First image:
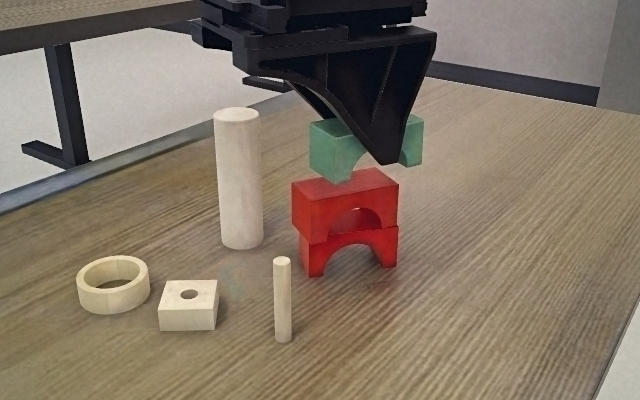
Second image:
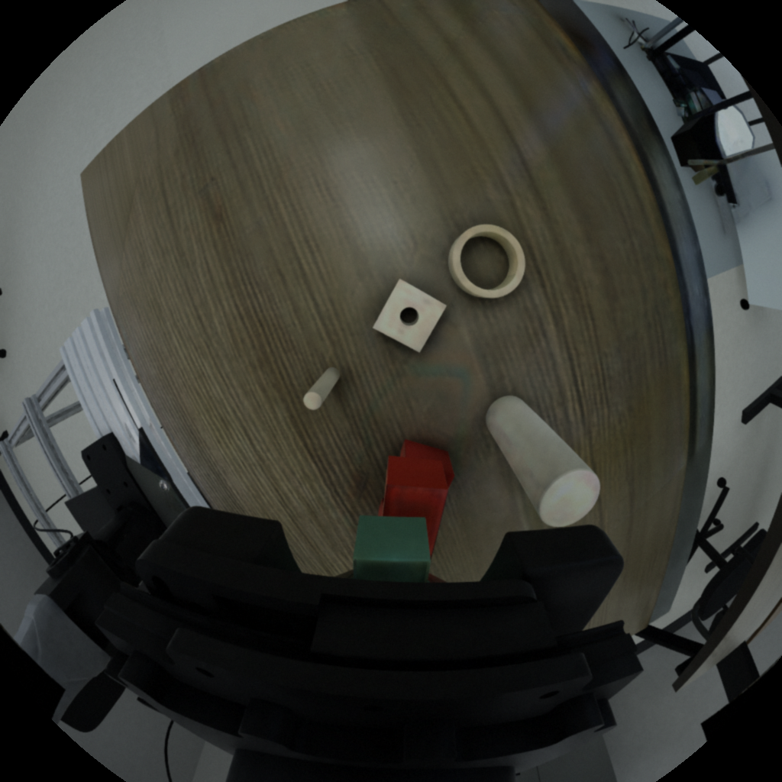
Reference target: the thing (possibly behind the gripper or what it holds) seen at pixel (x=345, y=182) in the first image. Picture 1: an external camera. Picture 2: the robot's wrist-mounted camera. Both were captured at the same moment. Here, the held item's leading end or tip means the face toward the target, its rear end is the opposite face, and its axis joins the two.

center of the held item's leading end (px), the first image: [365, 166]
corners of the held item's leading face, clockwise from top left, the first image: [308, 168], [393, 149], [422, 164], [334, 186]
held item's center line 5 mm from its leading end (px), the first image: [366, 158]
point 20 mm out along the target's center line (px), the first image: [346, 152]
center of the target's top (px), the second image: [409, 533]
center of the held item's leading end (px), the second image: [390, 561]
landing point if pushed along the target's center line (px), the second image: [390, 544]
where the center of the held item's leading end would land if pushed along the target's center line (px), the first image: [365, 185]
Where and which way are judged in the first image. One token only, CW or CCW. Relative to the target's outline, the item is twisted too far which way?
CCW
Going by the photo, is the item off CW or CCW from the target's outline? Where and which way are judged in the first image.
It's off 4° CCW.
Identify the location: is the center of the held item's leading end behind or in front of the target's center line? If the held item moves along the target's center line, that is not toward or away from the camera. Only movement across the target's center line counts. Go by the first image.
in front
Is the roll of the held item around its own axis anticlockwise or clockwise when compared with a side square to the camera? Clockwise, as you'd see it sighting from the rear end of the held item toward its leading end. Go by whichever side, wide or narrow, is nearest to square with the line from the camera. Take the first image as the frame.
anticlockwise
